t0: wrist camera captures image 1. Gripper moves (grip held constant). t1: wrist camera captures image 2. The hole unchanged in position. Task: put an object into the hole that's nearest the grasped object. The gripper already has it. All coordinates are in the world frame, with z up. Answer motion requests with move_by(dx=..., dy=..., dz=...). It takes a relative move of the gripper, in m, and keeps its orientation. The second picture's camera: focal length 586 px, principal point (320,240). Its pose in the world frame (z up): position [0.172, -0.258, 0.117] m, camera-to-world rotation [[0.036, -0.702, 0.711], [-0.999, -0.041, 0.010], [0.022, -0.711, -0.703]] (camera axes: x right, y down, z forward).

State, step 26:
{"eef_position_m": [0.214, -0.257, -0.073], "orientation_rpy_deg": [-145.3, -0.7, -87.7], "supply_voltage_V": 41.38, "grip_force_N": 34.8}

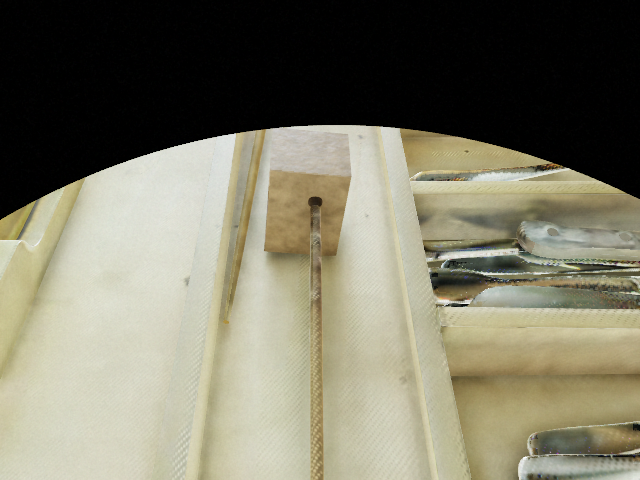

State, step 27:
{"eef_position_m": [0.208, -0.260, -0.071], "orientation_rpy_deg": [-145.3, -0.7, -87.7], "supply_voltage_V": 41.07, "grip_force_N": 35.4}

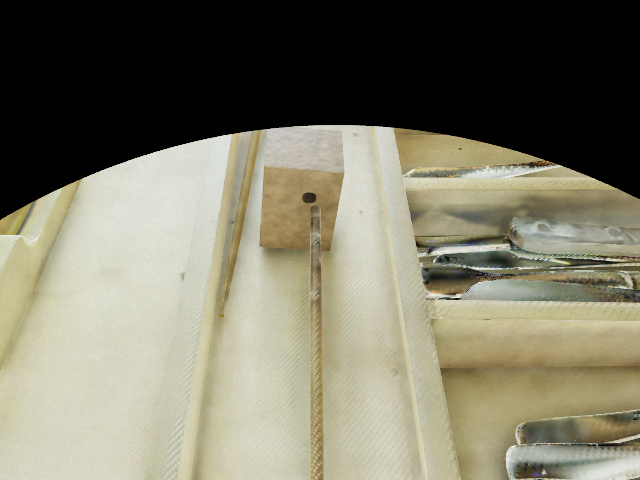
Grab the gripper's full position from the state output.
[0.208, -0.260, -0.071]
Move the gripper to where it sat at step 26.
move_by(dx=0.006, dy=0.003, dz=-0.002)
